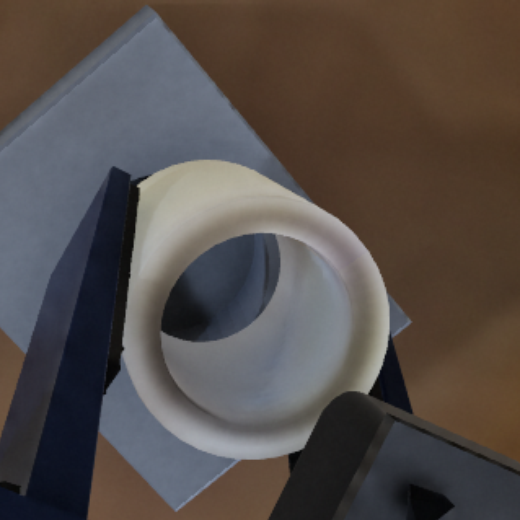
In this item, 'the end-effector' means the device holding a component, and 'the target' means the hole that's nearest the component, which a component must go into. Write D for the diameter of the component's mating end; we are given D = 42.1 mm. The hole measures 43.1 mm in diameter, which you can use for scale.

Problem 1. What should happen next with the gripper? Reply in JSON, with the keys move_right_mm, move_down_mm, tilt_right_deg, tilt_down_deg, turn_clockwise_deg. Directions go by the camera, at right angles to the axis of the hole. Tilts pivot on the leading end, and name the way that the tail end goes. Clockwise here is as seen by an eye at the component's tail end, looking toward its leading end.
{"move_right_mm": -5.3, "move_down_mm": 7.0, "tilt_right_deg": -5, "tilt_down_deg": 3, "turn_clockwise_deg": 0}
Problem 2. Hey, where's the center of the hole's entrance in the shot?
[170, 271]
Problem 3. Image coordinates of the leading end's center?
[204, 266]
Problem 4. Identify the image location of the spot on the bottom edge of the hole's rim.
[170, 366]
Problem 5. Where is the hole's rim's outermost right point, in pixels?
[269, 269]
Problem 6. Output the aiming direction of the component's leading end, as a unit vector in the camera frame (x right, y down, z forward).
[-0.17, -0.20, 0.96]
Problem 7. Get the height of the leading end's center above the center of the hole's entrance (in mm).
22.4 mm
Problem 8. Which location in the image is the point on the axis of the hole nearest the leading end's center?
[177, 301]
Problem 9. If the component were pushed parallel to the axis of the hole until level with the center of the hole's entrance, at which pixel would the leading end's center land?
[194, 239]
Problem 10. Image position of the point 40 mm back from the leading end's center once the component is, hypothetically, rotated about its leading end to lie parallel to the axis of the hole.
[226, 330]
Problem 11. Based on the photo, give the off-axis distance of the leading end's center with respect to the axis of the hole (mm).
8.8 mm
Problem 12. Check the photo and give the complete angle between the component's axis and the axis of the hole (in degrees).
6°
